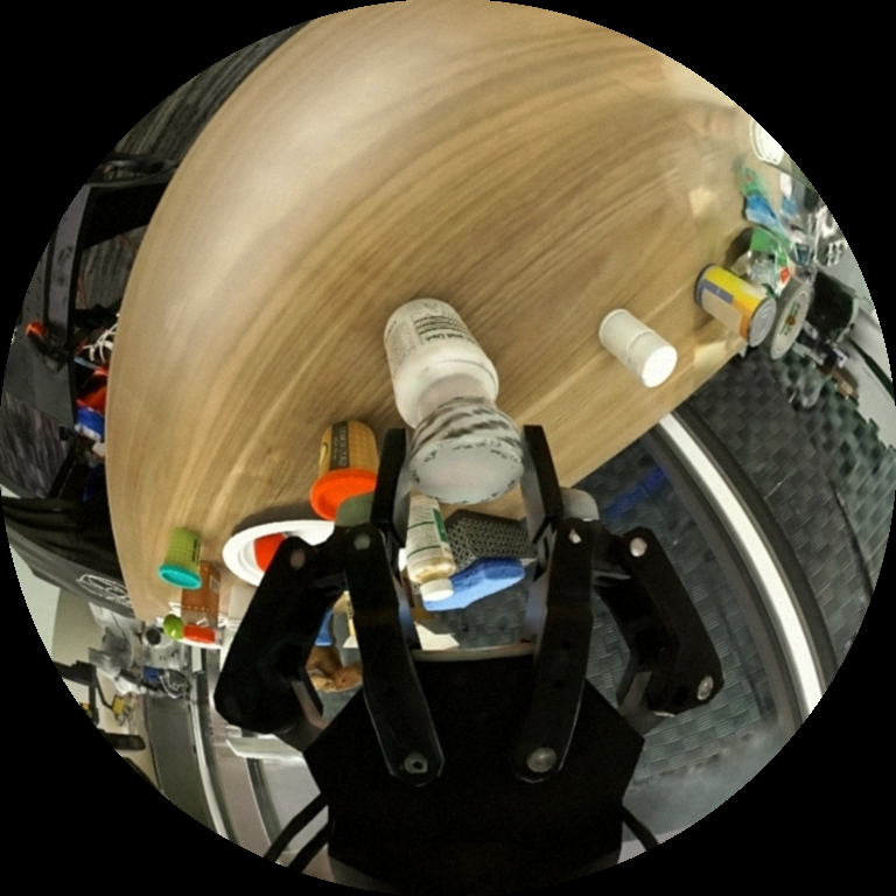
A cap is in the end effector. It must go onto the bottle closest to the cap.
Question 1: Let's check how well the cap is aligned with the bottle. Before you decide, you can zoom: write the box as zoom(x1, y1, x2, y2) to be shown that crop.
zoom(380, 340, 560, 520)
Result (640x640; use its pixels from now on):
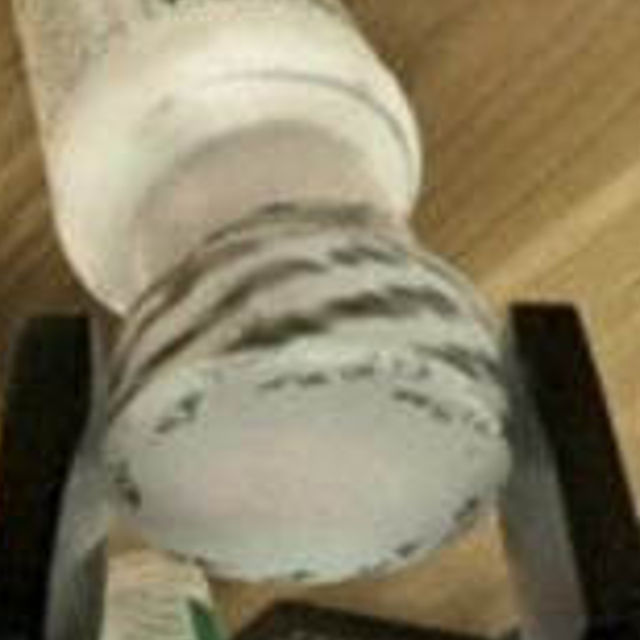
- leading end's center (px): [305, 353]
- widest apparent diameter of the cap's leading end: 368 px
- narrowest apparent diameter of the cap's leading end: 245 px
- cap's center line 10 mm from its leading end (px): [309, 429]
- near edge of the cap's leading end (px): [254, 220]
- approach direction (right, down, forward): [-0.24, -0.72, 0.65]
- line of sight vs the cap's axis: 48.2°
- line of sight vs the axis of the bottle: 46.9°
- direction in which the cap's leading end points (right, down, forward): [0.01, -0.76, 0.65]
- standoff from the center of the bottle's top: 7.0 mm
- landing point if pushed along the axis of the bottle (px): [287, 308]
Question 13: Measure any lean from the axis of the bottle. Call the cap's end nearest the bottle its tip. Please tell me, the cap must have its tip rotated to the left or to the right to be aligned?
To the left.
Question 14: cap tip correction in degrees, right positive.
-14.4
